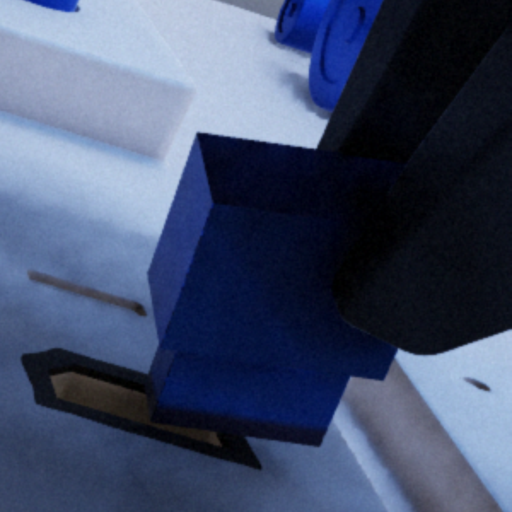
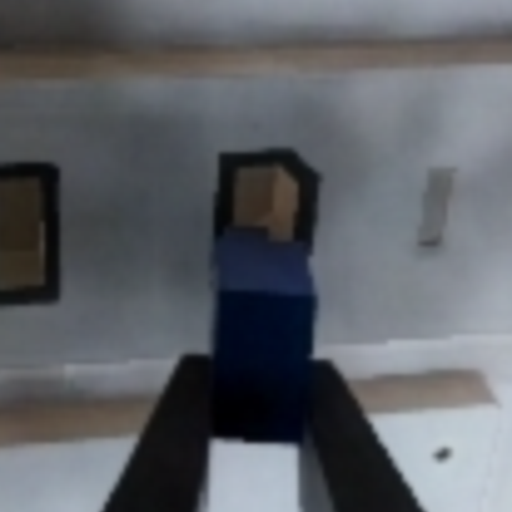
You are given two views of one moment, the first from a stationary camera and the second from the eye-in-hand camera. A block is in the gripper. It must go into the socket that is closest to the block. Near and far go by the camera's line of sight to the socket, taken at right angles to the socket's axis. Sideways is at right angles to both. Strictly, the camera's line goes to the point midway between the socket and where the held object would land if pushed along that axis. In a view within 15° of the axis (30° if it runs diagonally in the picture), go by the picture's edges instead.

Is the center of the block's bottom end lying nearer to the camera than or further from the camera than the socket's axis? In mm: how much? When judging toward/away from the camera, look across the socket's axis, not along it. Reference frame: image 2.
further, 6.5 mm
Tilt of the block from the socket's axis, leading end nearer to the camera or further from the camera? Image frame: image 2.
further
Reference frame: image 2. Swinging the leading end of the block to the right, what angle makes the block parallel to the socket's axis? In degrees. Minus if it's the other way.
-7
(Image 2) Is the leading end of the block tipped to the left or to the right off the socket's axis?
right
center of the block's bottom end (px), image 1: (229, 409)
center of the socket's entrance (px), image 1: (135, 401)
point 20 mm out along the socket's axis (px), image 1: (220, 224)
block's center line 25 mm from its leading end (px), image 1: (313, 198)
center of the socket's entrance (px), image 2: (265, 219)
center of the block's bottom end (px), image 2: (251, 277)
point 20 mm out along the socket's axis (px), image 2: (305, 298)
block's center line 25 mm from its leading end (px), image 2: (260, 362)
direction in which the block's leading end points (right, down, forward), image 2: [0.08, -0.23, 0.97]
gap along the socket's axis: 3.0 mm
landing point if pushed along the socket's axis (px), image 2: (246, 265)
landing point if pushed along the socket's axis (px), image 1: (216, 434)
